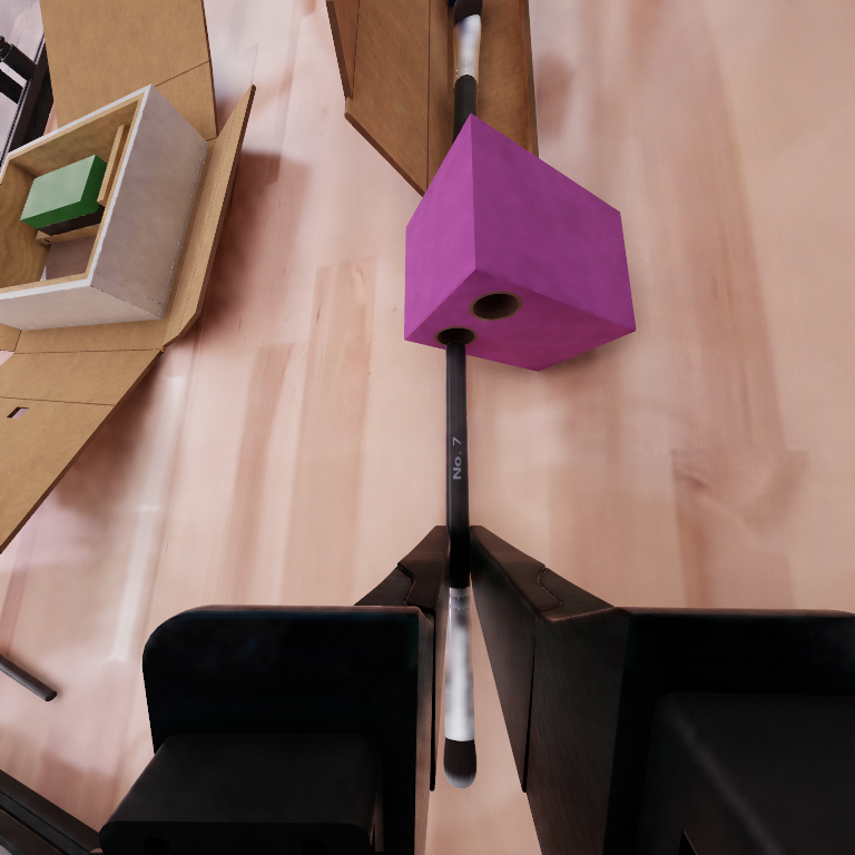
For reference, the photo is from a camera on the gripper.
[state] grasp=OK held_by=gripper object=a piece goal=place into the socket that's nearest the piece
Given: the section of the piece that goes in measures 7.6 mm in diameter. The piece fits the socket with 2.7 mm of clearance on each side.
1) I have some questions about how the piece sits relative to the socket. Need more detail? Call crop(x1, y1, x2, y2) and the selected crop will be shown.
crop(380, 300, 520, 440)
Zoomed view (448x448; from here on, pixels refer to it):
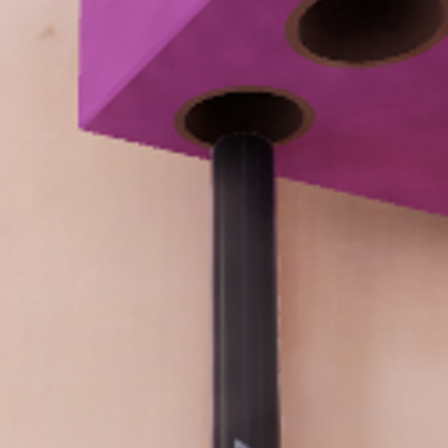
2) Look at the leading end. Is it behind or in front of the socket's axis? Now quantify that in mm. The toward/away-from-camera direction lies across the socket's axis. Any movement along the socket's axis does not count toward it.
behind, 3.2 mm
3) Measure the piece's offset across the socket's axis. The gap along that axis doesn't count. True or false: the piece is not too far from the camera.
False
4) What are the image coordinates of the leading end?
[242, 136]
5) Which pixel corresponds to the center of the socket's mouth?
[243, 121]
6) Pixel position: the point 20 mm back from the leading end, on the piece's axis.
[244, 310]
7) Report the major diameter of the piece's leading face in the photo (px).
61 px
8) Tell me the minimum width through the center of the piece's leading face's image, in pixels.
26 px
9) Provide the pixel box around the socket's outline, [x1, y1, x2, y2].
[184, 91, 304, 147]
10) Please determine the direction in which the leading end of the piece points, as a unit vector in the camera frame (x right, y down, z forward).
[0.00, -0.99, 0.16]
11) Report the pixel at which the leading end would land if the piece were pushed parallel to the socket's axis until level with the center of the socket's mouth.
[242, 134]
